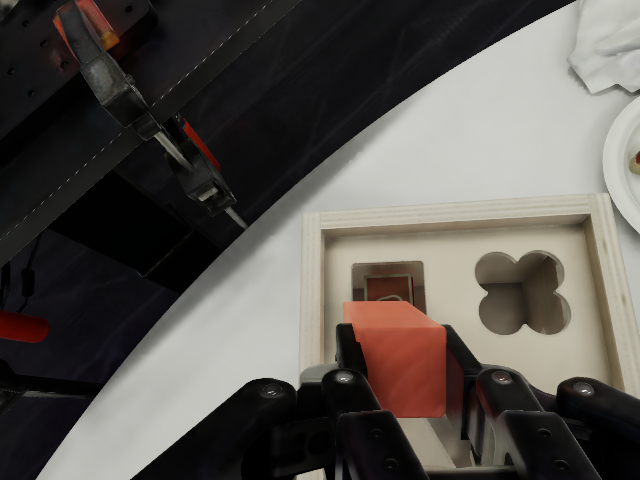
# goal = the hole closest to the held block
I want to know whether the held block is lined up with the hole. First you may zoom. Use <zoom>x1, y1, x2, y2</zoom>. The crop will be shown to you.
<zoom>230, 200, 500, 470</zoom>
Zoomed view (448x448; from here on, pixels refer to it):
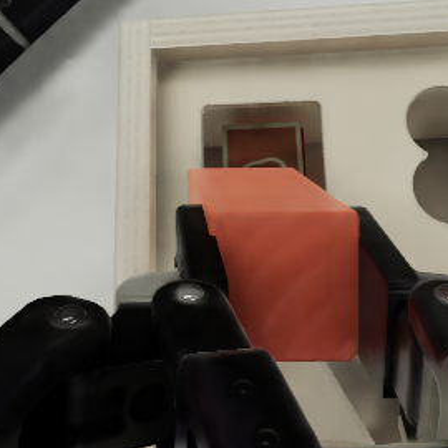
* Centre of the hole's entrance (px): (262, 161)

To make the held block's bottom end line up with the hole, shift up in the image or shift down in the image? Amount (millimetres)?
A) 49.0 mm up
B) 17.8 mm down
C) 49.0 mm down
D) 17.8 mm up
D

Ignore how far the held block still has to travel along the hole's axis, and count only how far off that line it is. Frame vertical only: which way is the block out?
Toward the bottom
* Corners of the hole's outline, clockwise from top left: (200, 105), (320, 100), (328, 222), (202, 224)

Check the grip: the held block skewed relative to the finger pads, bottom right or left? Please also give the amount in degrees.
0°
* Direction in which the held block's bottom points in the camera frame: [-0.02, -0.01, 1.00]
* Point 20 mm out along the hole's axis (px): (259, 146)
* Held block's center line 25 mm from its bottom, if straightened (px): (235, 207)
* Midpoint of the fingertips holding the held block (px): (267, 245)

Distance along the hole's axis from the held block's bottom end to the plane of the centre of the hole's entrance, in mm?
Hard to tell when looking along the axis: probably 0 to 22 mm. A look from the side would help.

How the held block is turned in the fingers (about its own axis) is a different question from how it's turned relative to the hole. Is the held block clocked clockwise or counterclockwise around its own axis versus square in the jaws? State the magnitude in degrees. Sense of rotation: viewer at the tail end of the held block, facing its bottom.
1° counterclockwise
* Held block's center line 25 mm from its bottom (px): (256, 243)

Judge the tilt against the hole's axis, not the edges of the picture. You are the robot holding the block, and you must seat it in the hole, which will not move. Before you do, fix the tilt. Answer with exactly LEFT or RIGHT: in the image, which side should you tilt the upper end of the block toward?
LEFT

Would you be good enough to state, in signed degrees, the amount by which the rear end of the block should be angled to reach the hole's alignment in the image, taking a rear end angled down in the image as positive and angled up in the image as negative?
-19°
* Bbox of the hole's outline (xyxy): [200, 100, 328, 224]
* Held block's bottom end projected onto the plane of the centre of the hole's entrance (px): (243, 225)
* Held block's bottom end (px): (241, 221)

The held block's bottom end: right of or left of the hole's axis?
Left

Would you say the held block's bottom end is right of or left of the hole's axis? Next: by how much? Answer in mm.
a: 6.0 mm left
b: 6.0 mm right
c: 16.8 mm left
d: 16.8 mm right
a
